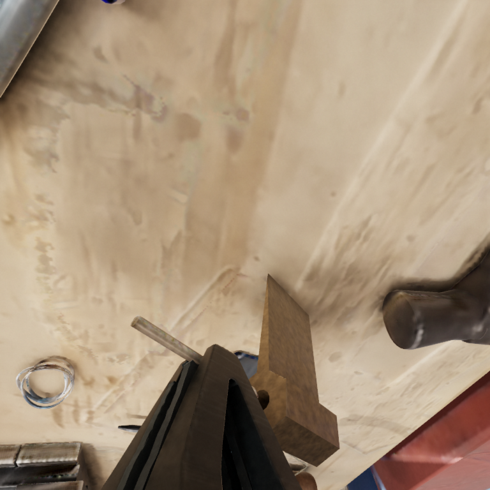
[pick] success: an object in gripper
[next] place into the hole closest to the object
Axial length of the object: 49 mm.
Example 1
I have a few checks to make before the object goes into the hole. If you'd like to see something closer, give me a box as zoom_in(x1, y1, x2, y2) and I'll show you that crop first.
zoom_in(230, 360, 340, 470)
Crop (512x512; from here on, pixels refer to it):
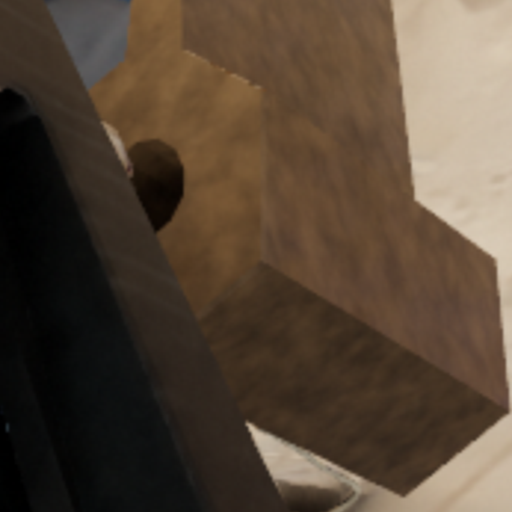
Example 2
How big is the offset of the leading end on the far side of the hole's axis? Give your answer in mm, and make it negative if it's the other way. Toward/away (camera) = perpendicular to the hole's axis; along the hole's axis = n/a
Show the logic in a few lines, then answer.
Leading end at (126, 173), hole at (144, 187)
Gap along the axis ≈ 14.1 mm
Pushed straight in, it lands at (231, 237)
Its miss has a component of 100.8 px toward the camera
Scale that way ≈ 10.99 px/mm
Offset = 100.8 / 10.99 = 9.2 mm
Final answer: -9.2
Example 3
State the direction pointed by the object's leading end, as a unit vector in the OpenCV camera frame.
[0.64, 0.61, 0.47]
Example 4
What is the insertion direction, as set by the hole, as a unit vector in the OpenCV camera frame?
[0.58, 0.60, 0.55]
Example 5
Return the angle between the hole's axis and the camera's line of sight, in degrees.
38°
